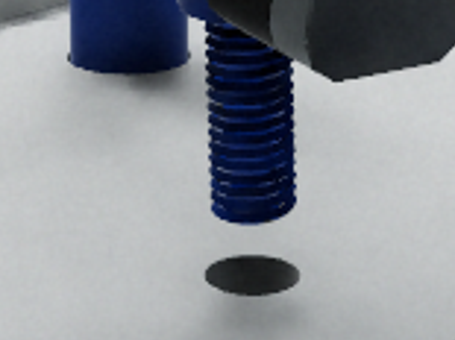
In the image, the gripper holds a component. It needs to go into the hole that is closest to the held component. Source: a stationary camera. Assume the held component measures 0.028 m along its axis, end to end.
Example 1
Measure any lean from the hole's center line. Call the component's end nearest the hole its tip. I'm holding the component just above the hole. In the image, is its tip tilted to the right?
Yes

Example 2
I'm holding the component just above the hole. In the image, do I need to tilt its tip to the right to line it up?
No
